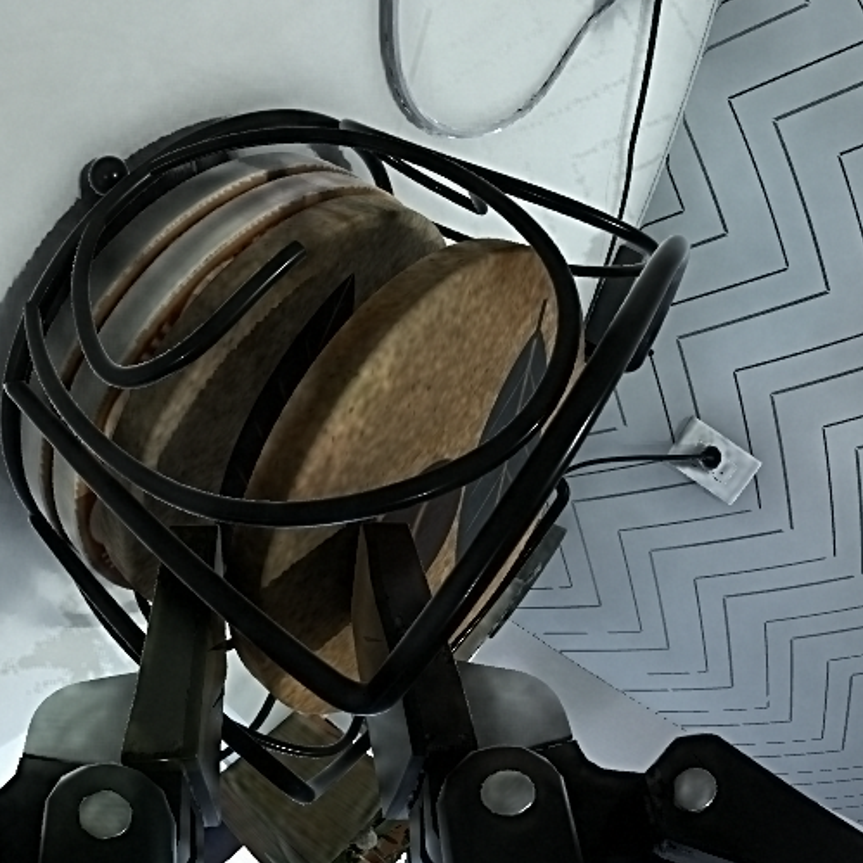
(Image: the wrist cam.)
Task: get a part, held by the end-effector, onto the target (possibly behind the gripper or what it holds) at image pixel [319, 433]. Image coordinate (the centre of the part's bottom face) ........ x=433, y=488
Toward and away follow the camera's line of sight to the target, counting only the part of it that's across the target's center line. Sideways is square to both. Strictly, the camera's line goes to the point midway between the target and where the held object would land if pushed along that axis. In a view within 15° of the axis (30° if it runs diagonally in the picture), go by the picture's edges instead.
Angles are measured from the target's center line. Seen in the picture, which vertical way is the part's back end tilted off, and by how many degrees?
Up, 5°
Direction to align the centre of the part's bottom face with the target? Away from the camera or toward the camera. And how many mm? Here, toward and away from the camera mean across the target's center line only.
0 mm
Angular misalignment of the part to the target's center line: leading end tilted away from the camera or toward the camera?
away
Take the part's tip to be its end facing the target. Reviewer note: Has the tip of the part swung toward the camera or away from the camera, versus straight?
The tip has swung 16° away from the camera.
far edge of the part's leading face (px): x=500, y=532
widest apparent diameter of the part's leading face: 504 px
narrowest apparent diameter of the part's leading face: 252 px
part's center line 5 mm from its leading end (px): x=453, y=499
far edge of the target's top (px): x=375, y=470
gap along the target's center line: 26 mm
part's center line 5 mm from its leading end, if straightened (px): x=453, y=502
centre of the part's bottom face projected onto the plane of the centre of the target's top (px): x=332, y=417
